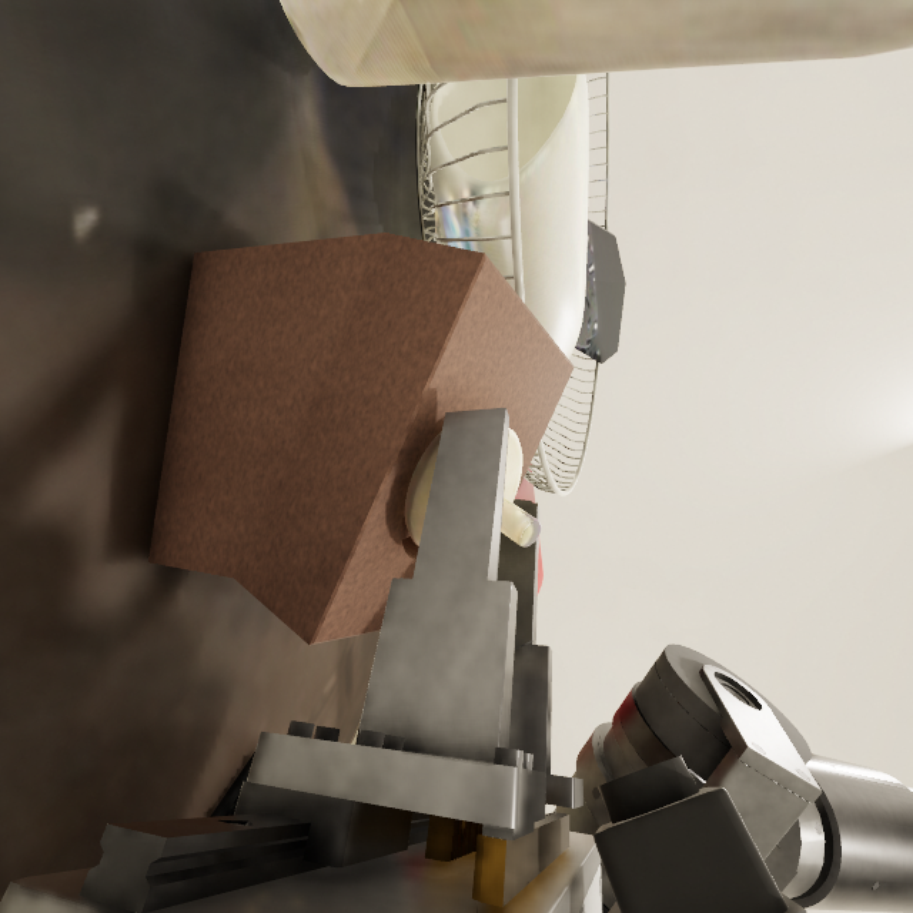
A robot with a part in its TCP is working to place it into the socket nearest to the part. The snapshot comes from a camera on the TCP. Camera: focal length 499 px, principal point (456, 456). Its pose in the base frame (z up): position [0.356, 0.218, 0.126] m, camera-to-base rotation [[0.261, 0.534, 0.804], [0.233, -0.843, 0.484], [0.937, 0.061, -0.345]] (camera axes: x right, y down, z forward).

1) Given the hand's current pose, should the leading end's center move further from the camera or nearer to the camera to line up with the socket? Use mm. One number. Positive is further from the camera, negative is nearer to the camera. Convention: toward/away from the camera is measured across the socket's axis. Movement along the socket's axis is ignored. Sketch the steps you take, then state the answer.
Leading end at (451, 481), socket at (449, 498)
Gap along the axis ≈ 1.9 mm
Pushed straight in, it lands at (446, 479)
Its miss has a component of 12.0 px nearer to the camera
Scale that way ≈ 1.64 px/mm
Offset = 12.0 / 1.64 = 7.3 mm
=> 7.3
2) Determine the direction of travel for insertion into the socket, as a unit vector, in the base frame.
[0.00, 0.38, -0.93]
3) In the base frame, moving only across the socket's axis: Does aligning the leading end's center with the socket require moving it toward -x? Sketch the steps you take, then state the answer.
Move toward the bottom of the picture ≈ 4.7 mm, along [0.30, -0.88, -0.36]
Move further from the camera ≈ 7.3 mm, along [0.95, 0.28, 0.11]
x: 4.7 × 0.3 + 7.3 × 0.95 = 8.3 mm
=> no
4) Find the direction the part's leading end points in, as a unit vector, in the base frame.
[0.02, 0.36, -0.93]
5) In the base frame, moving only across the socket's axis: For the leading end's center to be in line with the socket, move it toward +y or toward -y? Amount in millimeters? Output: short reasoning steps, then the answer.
Move toward the bottom of the picture ≈ 4.7 mm, along [0.30, -0.88, -0.36]
Move further from the camera ≈ 7.3 mm, along [0.95, 0.28, 0.11]
y: 4.7 × -0.88 + 7.3 × 0.28 = -2.1 mm
=> 2.1 mm -y
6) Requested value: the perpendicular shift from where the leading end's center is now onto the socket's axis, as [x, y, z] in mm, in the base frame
[8.4, -2.1, -0.9]
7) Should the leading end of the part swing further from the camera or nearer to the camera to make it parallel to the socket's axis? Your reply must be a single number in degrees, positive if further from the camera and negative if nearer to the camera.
-1
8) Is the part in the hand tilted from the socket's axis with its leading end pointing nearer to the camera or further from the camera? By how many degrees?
1° further
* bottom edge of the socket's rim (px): (417, 560)
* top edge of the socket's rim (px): (481, 437)
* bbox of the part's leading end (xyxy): [402, 414, 491, 545]
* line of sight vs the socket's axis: 61°
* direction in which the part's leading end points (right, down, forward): [-0.78, -0.35, 0.51]
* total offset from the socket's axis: 8.7 mm
